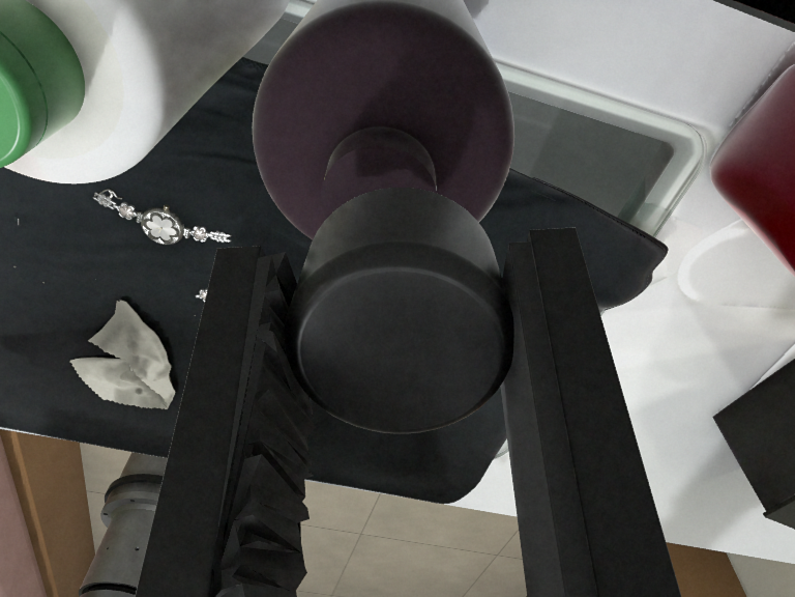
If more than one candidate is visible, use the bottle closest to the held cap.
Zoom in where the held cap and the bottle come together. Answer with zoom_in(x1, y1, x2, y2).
zoom_in(240, 110, 630, 500)
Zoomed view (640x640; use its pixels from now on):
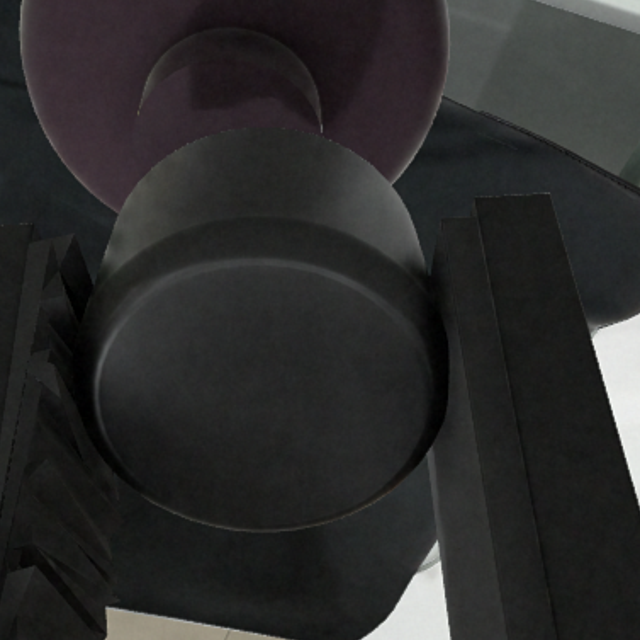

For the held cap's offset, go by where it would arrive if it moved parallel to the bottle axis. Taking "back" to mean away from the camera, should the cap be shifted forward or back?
back

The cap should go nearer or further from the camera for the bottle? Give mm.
Further, 0.6 mm.

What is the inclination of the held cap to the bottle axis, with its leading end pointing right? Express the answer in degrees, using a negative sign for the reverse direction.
1

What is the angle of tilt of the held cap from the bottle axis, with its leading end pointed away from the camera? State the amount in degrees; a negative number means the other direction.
6
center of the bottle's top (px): [228, 151]
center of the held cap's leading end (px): [263, 274]
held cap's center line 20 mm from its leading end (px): [261, 383]
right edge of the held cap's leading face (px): [417, 282]
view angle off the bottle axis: 28°
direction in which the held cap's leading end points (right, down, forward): [0.02, -0.53, 0.85]

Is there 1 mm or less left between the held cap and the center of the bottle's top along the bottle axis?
no
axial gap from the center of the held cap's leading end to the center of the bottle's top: 2.88 cm
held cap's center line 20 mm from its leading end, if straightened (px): [262, 401]
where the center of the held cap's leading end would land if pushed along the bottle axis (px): [265, 149]
